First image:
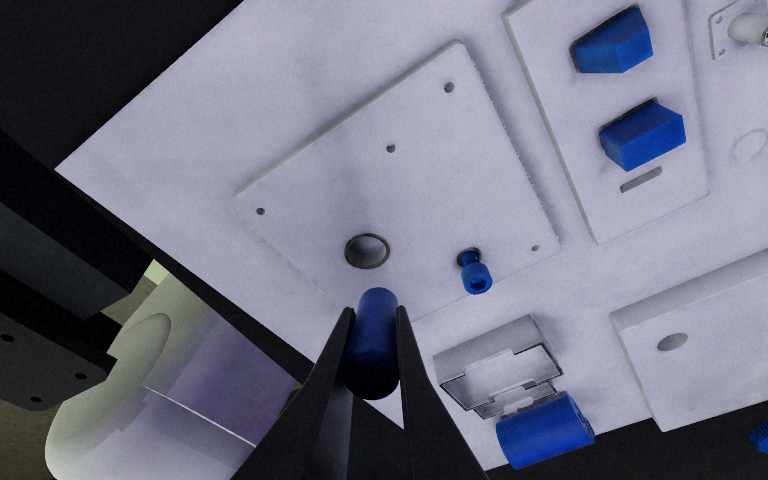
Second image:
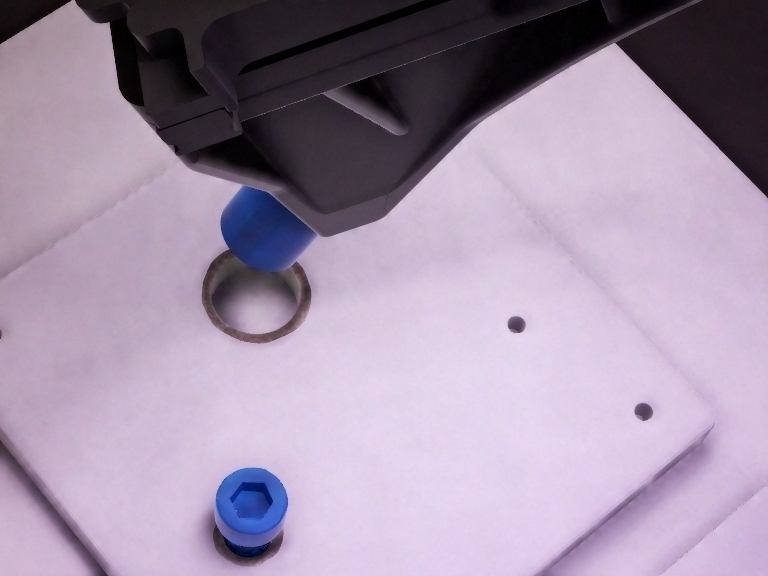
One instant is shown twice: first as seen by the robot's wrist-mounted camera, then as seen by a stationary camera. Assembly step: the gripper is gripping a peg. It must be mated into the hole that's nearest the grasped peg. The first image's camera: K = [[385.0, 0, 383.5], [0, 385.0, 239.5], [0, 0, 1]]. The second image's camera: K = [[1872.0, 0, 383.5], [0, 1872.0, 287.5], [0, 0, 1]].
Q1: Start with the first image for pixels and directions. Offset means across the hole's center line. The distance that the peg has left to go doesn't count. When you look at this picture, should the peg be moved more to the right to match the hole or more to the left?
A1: left
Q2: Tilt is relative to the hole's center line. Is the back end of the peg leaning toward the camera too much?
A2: Yes
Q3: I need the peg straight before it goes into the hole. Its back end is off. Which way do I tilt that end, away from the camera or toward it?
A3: Away from the camera.
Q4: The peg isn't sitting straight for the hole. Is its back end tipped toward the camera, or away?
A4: Toward
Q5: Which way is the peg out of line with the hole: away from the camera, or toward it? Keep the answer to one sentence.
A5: It is out of line away from the camera.
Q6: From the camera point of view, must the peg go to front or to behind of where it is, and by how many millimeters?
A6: To front, 1.0 mm
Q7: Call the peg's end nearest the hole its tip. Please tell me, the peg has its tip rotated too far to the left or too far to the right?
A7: Too far to the right.
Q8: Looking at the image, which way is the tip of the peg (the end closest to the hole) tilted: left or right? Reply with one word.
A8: right
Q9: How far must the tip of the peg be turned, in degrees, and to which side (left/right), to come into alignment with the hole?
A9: 4 degrees, left
